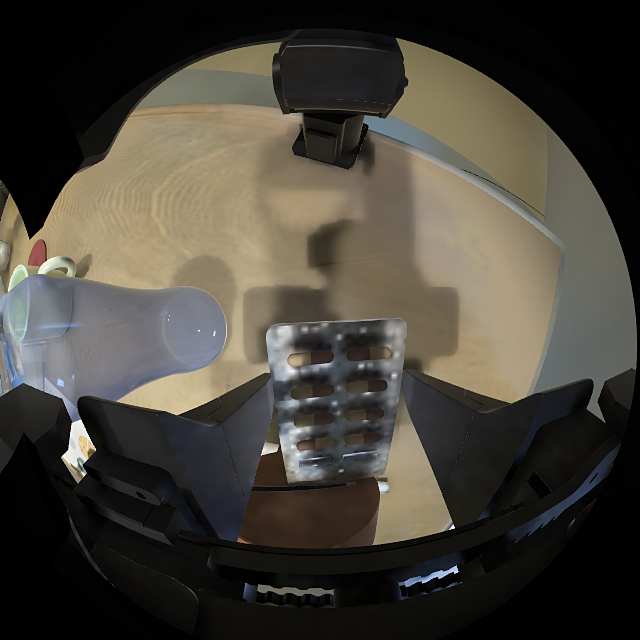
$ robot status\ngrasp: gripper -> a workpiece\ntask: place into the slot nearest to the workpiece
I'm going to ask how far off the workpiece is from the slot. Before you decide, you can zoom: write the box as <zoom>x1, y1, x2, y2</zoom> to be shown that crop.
<zoom>180, 240, 500, 560</zoom>
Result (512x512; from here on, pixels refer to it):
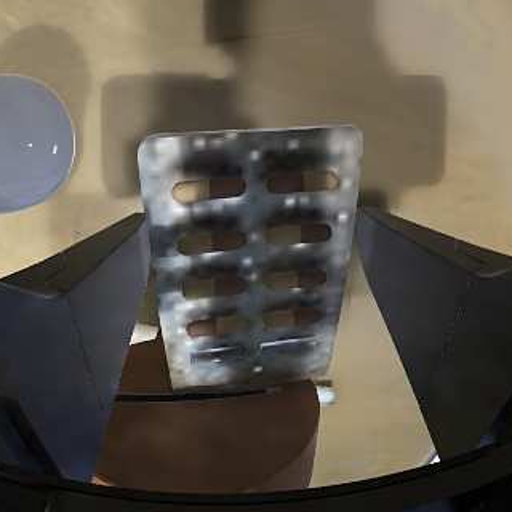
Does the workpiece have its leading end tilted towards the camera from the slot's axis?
No
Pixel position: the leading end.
[251, 386]
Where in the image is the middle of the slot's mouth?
[186, 398]
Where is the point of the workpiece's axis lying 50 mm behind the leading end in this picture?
[254, 292]
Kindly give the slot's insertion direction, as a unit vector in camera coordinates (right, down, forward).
[0.04, 1.00, 0.04]
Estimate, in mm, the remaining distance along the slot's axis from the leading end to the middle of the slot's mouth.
2.1 mm
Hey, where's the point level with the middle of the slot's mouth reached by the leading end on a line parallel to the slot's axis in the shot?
[252, 390]
